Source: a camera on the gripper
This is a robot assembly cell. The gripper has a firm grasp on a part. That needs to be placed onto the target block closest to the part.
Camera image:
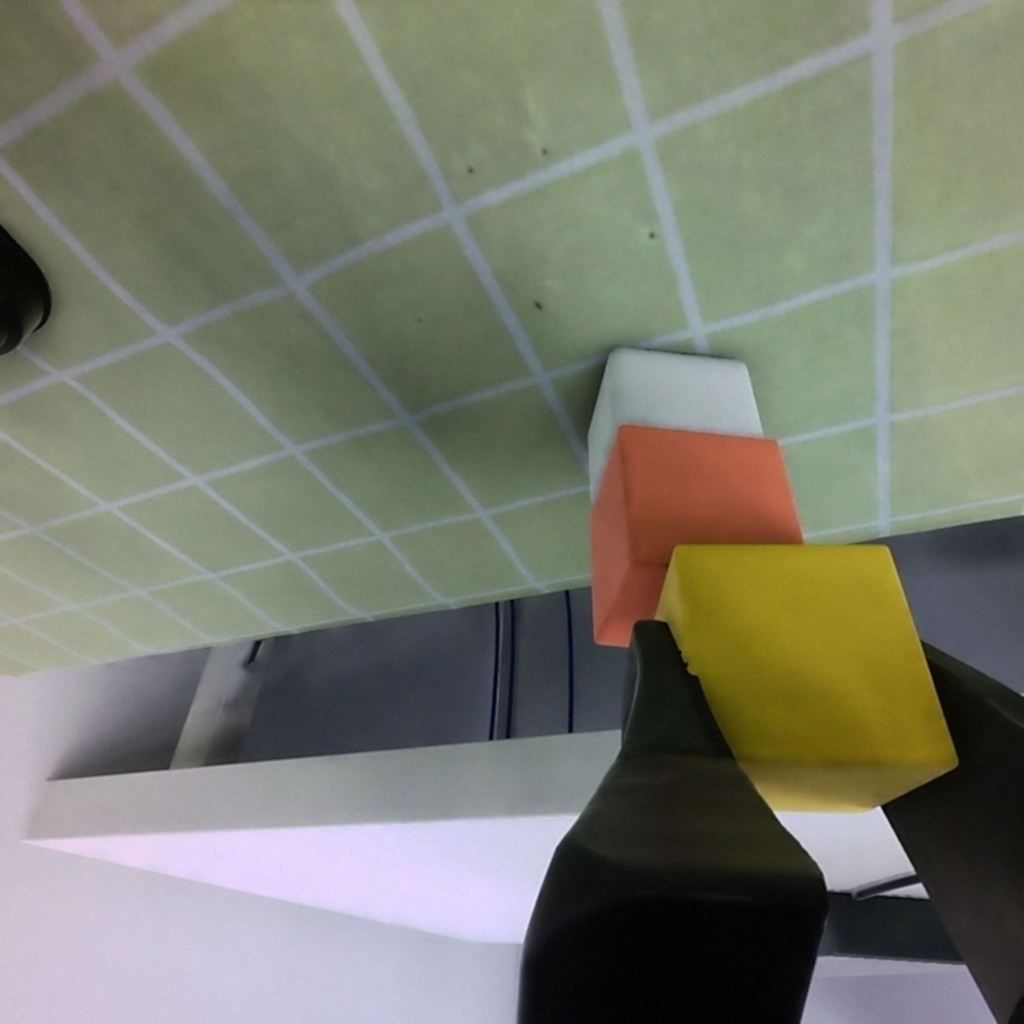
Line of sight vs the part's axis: 63 deg
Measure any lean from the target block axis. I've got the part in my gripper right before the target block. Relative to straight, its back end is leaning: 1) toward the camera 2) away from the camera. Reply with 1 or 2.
2
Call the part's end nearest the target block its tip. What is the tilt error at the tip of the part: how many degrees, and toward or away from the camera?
3° toward the camera
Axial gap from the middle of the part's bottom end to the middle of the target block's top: 2.3 mm
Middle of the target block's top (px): (694, 616)
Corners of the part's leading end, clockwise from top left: (674, 541), (889, 542), (821, 629), (650, 627)
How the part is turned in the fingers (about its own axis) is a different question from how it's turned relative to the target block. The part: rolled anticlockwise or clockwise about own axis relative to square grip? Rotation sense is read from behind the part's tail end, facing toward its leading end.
Anticlockwise
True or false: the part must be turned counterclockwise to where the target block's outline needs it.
False
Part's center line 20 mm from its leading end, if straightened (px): (775, 694)
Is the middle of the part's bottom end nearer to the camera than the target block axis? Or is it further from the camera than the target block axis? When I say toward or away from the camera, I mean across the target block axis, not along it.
Nearer
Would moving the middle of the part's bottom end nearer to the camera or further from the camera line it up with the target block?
Further
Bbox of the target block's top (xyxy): [593, 562, 817, 659]
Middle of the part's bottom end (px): (755, 590)
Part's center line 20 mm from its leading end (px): (775, 696)
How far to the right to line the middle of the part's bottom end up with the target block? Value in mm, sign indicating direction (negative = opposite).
-12.0
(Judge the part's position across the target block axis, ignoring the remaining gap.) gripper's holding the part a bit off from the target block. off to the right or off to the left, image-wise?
to the right
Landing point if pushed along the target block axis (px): (753, 579)
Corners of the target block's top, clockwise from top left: (630, 562), (817, 580), (745, 659), (593, 646)
